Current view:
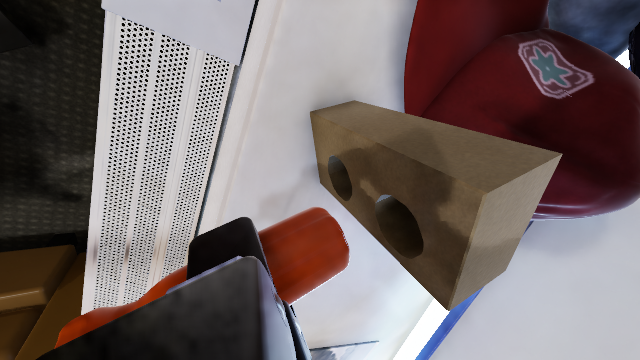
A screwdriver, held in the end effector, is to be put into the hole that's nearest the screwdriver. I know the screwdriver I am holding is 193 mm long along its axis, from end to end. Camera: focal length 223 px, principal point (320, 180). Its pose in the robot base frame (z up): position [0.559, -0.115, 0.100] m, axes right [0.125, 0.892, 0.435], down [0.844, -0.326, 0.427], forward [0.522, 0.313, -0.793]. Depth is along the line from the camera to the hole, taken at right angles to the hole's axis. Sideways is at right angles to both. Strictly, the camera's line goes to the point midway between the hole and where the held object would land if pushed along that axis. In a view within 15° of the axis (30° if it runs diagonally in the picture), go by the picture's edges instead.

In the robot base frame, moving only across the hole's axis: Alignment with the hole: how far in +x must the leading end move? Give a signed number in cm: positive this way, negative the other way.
0.6
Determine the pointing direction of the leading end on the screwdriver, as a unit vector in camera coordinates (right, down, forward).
[0.86, -0.37, 0.35]
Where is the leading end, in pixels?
(335, 233)
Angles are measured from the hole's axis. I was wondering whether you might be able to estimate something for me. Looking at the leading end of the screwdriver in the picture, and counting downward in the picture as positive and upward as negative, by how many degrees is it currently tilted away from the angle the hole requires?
-4°
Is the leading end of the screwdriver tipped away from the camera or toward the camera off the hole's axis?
Away
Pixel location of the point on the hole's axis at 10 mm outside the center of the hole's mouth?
(378, 235)
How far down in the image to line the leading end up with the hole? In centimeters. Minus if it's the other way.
0.8
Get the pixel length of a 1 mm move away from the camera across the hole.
1.1
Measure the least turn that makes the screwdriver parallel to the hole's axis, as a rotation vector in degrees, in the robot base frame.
[4, 0, -1]
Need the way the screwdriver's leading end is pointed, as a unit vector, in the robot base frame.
[-0.02, 1.00, -0.06]
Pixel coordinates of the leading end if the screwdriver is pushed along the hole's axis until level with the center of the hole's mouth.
(387, 209)
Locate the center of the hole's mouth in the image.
(396, 226)
